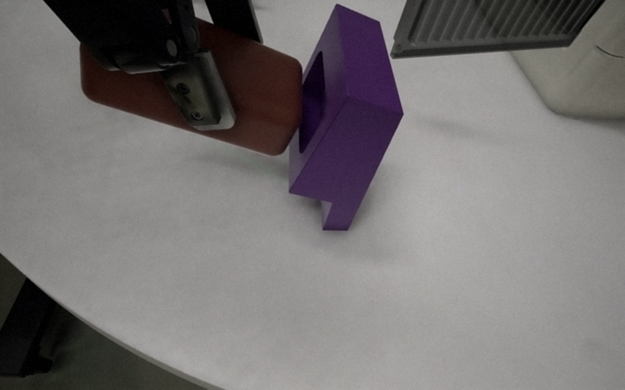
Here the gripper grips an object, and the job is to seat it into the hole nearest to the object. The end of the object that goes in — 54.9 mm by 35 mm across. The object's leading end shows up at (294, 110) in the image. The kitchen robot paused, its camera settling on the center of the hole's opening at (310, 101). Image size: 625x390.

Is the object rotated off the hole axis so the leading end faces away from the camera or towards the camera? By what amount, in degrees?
0°
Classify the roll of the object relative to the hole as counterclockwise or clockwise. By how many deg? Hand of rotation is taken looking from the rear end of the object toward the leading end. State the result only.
0°
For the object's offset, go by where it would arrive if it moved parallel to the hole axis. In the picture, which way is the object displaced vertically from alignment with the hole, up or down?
Down
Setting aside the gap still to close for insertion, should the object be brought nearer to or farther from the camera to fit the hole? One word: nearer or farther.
nearer
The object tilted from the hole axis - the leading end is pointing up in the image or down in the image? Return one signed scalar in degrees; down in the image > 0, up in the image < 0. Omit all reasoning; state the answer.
3
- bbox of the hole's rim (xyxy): [298, 45, 327, 159]
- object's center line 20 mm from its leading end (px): (260, 98)
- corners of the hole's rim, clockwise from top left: (321, 45), (327, 112), (299, 159), (298, 93)
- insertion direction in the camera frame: [0.92, 0.21, 0.33]
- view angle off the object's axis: 76°
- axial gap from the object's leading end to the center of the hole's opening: 6.6 mm
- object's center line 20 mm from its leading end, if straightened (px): (259, 99)
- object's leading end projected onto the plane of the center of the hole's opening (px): (305, 113)
